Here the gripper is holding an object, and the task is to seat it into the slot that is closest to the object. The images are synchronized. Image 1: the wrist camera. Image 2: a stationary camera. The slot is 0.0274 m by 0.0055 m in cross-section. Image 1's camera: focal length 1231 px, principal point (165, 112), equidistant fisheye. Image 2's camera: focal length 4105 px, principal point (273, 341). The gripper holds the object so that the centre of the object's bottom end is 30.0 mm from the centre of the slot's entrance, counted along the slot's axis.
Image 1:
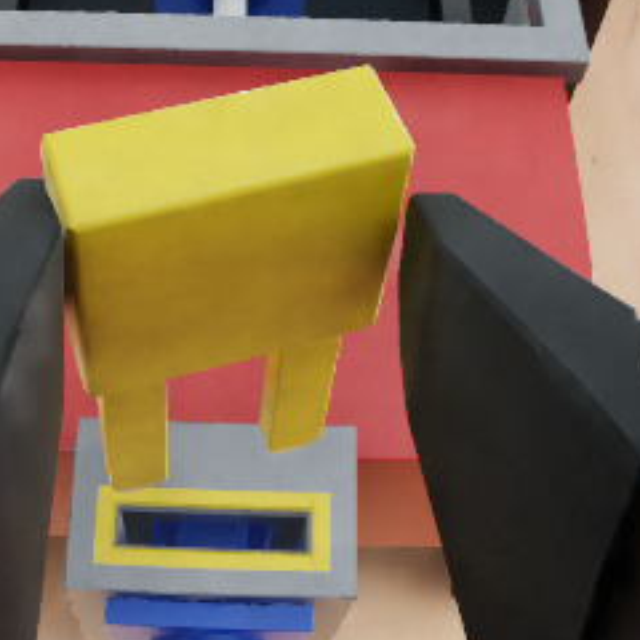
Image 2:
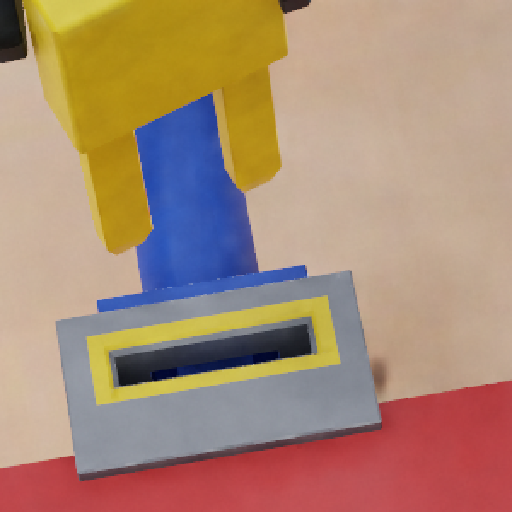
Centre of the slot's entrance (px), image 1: (212, 529)
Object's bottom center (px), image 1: (213, 465)
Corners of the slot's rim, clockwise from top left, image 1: (116, 503), (311, 509), (311, 553), (113, 546)
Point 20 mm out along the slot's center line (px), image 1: (214, 487)
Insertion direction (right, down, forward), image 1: [0.02, 0.58, 0.82]
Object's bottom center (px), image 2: (191, 213)
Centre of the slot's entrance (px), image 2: (212, 350)
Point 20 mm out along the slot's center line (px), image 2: (197, 261)
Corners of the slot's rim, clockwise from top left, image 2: (107, 348), (309, 314), (317, 351), (113, 386)
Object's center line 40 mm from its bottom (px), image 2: (162, 46)
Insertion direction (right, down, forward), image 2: [0.09, 0.60, 0.80]
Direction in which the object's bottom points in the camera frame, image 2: [0.07, 0.49, 0.87]
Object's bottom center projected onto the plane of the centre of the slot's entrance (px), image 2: (214, 348)
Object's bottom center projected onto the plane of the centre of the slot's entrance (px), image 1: (210, 530)
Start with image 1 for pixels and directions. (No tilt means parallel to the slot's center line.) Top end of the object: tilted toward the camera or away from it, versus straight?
Away
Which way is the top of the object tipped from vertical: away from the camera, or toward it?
away
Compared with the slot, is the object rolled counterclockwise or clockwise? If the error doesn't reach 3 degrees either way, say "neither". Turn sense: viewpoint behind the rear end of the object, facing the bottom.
Counterclockwise
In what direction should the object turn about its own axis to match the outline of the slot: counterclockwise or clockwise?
Clockwise
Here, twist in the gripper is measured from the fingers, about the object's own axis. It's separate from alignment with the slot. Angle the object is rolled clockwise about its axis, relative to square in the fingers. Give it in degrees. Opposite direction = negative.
-15
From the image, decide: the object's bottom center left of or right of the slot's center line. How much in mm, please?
Left, 0.3 mm
